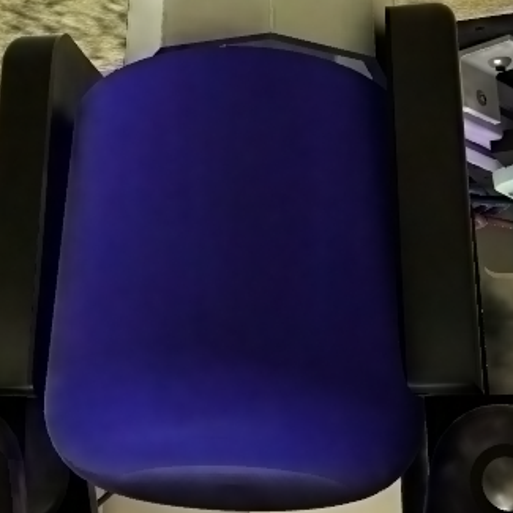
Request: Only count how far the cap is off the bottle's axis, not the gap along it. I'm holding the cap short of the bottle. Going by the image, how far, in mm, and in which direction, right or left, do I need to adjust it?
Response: 2.2 mm, right
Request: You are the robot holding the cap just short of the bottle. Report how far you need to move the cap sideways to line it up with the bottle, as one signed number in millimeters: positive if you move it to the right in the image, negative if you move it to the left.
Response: +2.2 mm
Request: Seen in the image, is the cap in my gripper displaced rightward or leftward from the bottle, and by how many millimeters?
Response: Leftward, 2.2 mm
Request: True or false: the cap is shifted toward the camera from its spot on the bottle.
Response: False
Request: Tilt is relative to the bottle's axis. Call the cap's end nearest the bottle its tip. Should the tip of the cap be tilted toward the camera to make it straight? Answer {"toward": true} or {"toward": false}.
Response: {"toward": true}
